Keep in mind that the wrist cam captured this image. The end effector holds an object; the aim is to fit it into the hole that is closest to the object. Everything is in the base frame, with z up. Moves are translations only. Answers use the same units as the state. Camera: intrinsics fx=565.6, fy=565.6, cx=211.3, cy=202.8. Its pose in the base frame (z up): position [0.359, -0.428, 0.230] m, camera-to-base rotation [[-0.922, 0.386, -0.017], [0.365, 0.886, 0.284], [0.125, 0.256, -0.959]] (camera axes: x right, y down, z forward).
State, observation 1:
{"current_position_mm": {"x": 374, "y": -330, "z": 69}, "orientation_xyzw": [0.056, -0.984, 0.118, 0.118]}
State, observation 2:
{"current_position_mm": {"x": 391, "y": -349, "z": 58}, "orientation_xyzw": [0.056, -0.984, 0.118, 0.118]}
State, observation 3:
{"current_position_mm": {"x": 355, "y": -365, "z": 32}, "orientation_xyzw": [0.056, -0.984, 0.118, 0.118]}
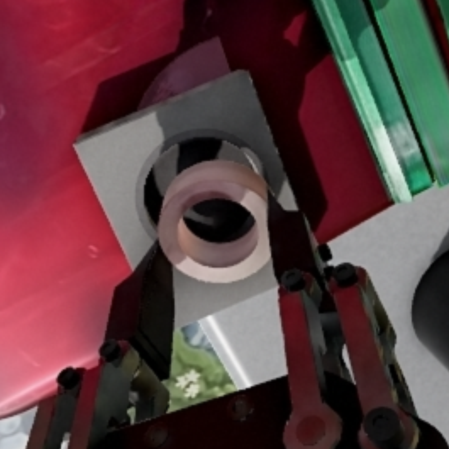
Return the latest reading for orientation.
[0.056, -0.984, 0.118, 0.118]
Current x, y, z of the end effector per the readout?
{"x": 355, "y": -365, "z": 32}
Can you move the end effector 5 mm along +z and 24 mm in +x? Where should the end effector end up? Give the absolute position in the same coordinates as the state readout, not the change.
{"x": 379, "y": -365, "z": 37}
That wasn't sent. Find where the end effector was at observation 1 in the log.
{"x": 374, "y": -330, "z": 69}
